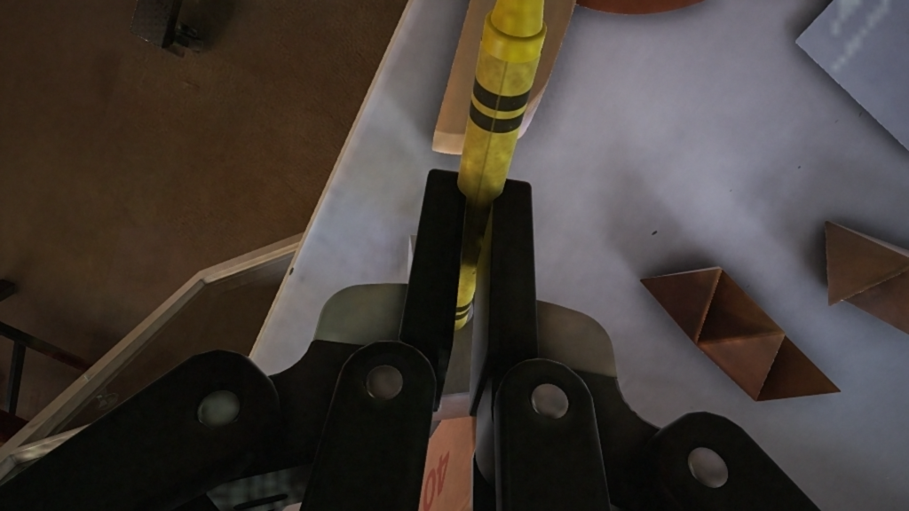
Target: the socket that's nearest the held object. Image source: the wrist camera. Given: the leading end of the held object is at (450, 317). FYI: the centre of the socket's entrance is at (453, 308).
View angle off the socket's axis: 25 deg
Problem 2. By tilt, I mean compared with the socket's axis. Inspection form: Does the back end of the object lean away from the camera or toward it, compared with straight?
The back end leans 4° away from the camera.
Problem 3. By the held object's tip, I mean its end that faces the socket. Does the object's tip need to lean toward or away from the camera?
It needs to lean away from the camera.
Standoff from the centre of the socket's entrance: 1.1 mm
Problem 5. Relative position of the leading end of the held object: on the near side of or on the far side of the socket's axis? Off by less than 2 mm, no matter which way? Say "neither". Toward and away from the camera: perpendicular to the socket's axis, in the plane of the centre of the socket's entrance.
Near side
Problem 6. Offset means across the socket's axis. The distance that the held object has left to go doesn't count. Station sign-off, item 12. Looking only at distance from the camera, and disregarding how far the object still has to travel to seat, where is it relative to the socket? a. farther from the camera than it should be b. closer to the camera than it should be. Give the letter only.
b
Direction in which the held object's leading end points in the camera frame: [-0.11, 0.56, 0.82]
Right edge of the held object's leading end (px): (466, 320)
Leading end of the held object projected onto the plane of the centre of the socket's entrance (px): (450, 318)
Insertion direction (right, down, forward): [-0.10, 0.50, 0.86]
